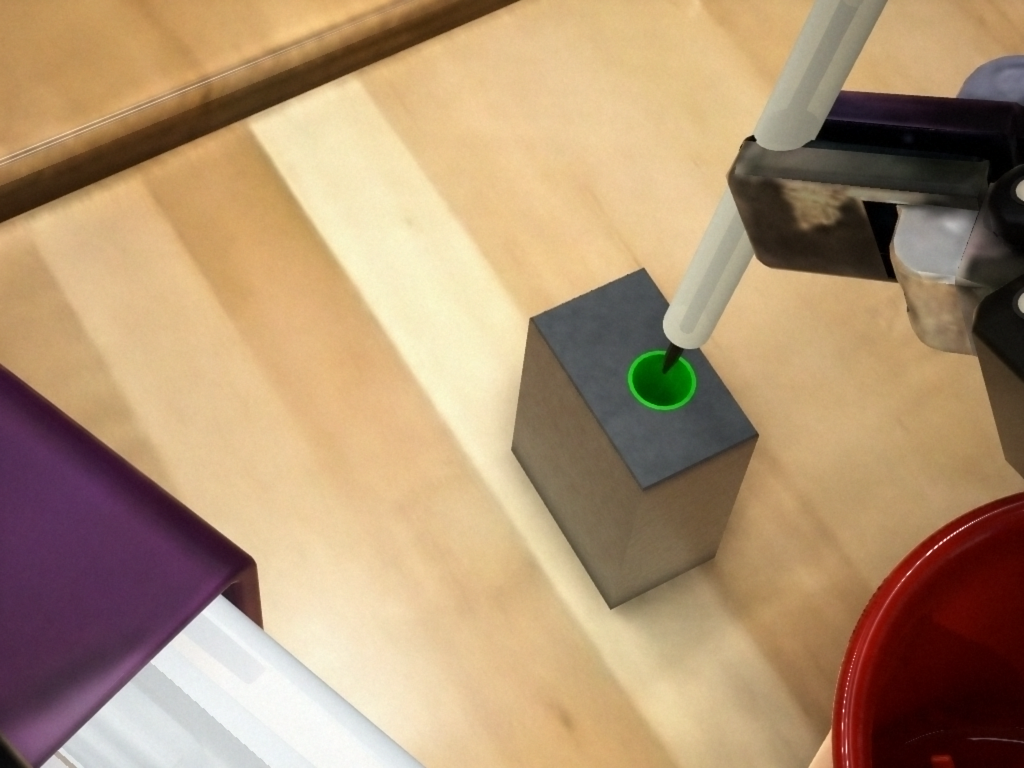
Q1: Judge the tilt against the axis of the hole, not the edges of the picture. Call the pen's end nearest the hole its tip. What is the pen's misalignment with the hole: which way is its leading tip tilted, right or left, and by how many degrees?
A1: Left, 6 degrees
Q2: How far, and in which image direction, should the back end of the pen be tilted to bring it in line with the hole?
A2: 6° to the left
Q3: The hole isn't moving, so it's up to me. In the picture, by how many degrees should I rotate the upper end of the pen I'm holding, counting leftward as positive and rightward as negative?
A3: 6°
